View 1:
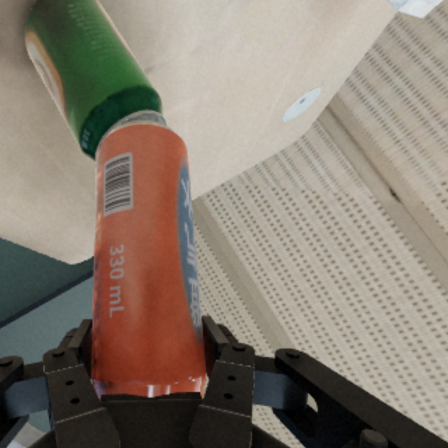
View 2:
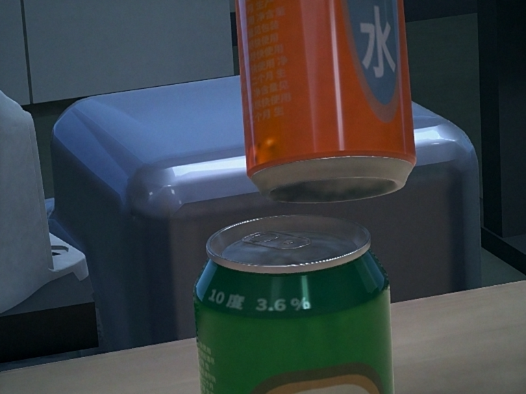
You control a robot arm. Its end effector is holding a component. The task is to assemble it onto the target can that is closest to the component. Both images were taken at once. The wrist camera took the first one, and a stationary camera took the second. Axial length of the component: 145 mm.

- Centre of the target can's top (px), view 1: (132, 146)
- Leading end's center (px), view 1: (141, 149)
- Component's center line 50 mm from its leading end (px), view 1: (143, 221)
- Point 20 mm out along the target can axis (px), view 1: (146, 169)
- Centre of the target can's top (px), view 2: (288, 238)
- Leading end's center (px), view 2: (333, 190)
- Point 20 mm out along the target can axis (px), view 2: (284, 181)
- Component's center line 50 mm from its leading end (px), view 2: (322, 44)
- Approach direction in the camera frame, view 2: [0.06, 0.95, 0.29]
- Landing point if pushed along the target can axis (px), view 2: (335, 232)
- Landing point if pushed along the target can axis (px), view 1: (130, 131)
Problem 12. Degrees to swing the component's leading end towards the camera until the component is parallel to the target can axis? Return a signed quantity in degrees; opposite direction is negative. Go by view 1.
13
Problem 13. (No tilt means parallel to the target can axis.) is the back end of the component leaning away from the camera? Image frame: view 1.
no
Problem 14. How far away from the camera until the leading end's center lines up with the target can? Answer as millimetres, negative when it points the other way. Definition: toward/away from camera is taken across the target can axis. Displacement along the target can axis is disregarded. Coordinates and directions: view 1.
15.8
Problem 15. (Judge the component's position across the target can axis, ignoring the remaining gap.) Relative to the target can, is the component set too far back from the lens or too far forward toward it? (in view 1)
Too far forward toward the lens, 15.8 mm.
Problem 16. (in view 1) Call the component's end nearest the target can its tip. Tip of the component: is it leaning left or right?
Right.
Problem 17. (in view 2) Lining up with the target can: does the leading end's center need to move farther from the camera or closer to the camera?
Closer
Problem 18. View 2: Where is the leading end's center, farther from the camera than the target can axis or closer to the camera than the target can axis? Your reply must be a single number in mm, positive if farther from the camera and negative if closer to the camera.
3.9
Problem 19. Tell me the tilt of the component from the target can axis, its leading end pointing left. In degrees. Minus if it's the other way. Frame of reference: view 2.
-1
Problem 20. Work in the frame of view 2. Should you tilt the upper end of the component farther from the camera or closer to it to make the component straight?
closer
